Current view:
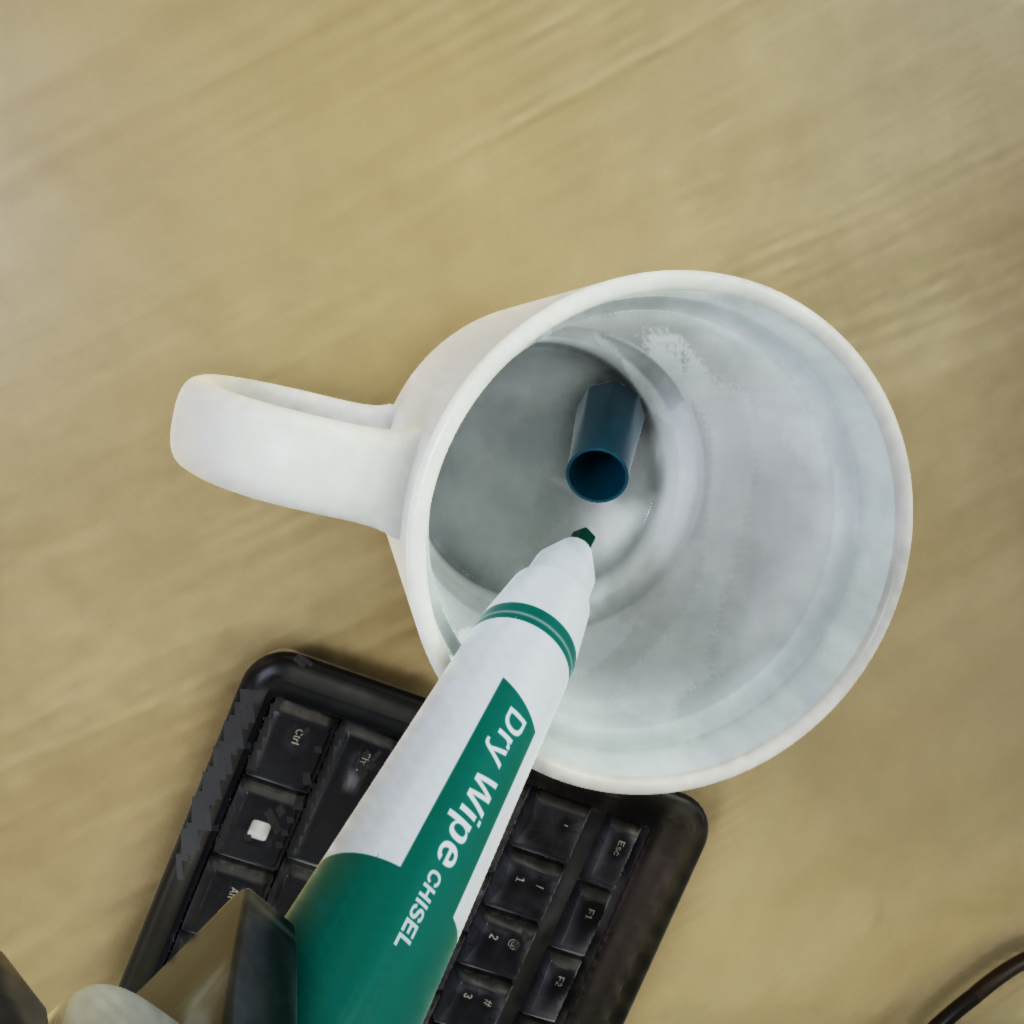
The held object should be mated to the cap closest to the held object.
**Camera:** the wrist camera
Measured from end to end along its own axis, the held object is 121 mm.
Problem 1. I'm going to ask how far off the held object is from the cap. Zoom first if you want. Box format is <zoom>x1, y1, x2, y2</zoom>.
<zoom>470, 380, 760, 670</zoom>
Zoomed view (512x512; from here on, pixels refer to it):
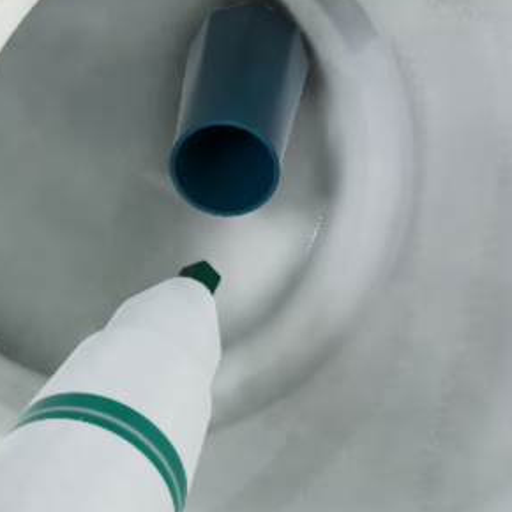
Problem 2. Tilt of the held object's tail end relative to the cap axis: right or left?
left
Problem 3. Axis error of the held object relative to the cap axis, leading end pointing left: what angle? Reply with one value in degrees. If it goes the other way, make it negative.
-9
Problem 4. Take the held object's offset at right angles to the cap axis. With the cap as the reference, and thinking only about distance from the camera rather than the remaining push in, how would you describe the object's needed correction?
Further from the camera
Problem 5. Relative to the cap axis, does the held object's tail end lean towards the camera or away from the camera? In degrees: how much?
0 degrees
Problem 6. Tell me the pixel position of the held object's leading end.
(199, 271)
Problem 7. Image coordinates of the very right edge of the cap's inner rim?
(273, 179)
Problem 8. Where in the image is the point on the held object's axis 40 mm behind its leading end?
(81, 489)
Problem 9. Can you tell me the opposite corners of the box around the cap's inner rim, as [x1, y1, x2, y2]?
[174, 125, 274, 211]
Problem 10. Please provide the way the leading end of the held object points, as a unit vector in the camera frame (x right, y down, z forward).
[0.34, -0.48, 0.81]
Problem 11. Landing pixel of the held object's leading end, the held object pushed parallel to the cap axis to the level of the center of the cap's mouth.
(226, 148)
